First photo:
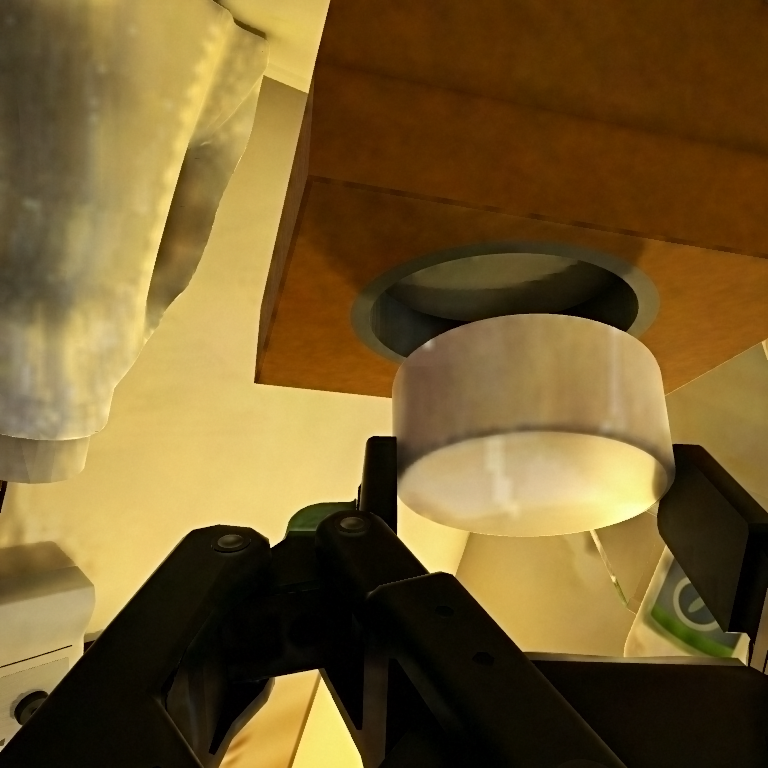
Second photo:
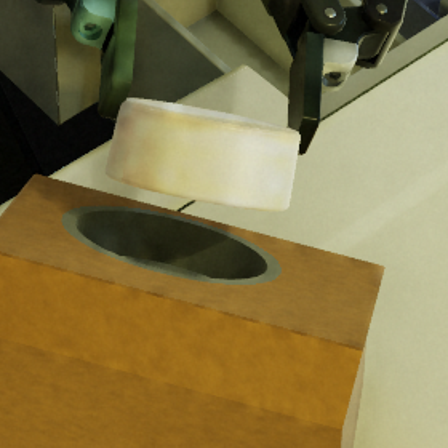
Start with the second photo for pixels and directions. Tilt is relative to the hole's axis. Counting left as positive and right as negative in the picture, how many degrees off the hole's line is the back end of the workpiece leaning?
3°
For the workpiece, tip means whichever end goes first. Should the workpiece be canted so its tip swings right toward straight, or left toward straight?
Left
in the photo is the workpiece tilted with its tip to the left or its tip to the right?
right
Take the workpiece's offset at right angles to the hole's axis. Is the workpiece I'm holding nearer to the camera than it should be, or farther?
It's farther than it should be.
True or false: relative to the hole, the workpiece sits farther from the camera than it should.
True
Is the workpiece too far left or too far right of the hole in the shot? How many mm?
Right, 3.8 mm
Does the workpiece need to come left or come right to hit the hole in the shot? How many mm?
Left, 3.8 mm
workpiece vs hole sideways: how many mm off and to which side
3.8 mm, right
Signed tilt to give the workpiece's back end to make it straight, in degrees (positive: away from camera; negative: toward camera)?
-9°
